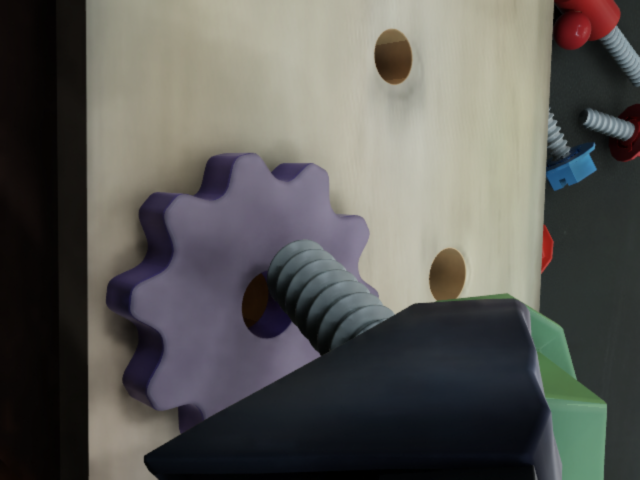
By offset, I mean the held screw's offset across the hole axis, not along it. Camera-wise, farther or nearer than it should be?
Nearer
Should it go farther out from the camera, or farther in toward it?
Farther out from the camera, 2.5 mm.
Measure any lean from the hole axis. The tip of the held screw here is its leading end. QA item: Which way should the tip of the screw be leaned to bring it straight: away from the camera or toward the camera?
The tip should be leaned 11° toward the camera.
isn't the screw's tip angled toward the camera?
no
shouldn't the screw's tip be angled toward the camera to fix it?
yes
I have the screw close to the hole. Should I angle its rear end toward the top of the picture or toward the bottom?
Top
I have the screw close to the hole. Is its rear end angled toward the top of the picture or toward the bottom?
Bottom
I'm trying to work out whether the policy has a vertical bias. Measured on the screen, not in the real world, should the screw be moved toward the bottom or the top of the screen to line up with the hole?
Bottom
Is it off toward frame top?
Yes
